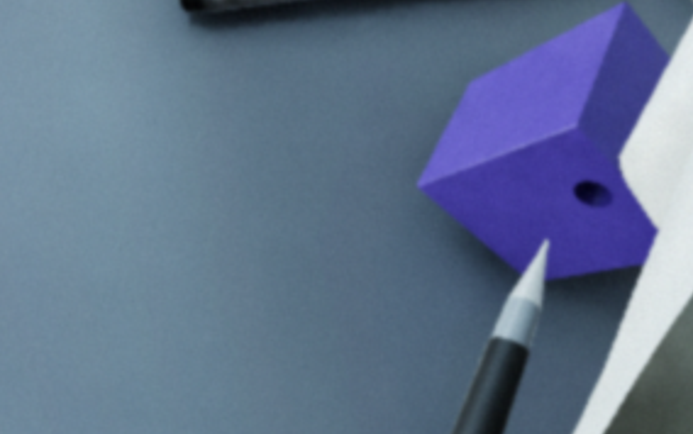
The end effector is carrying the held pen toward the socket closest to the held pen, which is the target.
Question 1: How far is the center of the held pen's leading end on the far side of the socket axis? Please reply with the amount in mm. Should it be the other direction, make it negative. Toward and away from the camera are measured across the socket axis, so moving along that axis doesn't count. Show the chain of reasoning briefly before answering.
Leading end at (547, 241), socket at (593, 194)
Gap along the axis ≈ 17.2 mm
Pushed straight in, it lands at (572, 176)
Its miss has a component of 9.9 px nearer to the camera
Scale that way ≈ 2.74 px/mm
Offset = 9.9 / 2.74 = 3.6 mm
Answer: -3.6
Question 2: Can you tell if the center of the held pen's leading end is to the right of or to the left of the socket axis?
left
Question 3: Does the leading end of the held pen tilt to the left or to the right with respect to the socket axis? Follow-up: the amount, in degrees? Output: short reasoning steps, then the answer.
Leading end at (547, 241)
30 mm back along its center line: (498, 376)
If it were straight, that would be at (496, 373)
The difference has a component of 2.7 px to the right
At about 5.5 px/mm, that's 2.7 / 5.5 = 0.5 mm
Its back end leans asin(0.5 / 30) = 1° that way, so its leading end points to the left
Answer: 1° left
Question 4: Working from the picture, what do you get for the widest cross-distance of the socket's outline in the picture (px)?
41
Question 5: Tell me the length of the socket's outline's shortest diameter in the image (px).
24
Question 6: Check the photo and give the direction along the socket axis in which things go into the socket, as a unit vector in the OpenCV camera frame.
[0.34, -0.81, 0.47]
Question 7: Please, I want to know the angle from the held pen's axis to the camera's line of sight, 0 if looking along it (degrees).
61
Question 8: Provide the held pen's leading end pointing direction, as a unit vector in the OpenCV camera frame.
[0.33, -0.83, 0.44]
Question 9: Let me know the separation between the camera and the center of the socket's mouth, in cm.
15.1 cm
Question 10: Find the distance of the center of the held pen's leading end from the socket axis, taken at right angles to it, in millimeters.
6.7
